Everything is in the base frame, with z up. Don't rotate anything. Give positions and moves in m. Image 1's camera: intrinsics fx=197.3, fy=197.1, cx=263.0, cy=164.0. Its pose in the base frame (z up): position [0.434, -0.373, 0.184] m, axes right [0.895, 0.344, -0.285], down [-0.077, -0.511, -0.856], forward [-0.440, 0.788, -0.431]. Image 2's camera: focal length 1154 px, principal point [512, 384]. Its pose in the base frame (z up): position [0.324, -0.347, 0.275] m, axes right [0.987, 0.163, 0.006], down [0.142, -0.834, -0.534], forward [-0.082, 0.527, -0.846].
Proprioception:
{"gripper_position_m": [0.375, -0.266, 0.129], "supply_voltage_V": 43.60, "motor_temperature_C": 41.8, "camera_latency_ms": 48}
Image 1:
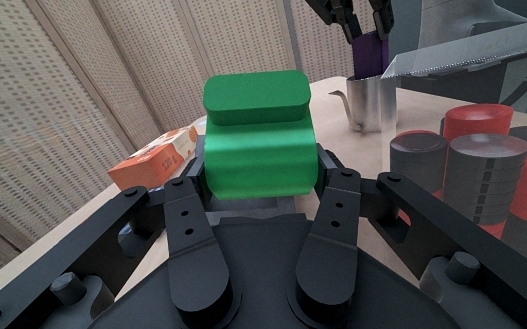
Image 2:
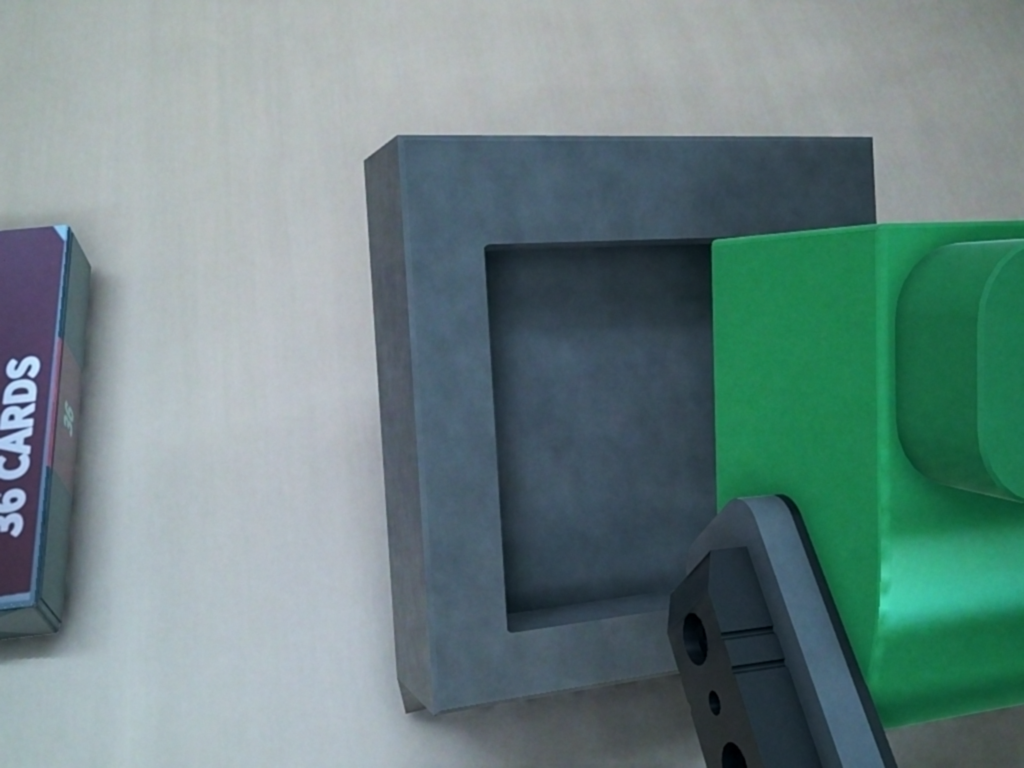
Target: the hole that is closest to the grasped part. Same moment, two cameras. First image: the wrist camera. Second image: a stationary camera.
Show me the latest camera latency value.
48 ms

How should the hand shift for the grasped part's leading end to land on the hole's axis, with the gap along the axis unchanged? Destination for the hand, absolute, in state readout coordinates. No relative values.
[0.357, -0.271, 0.135]
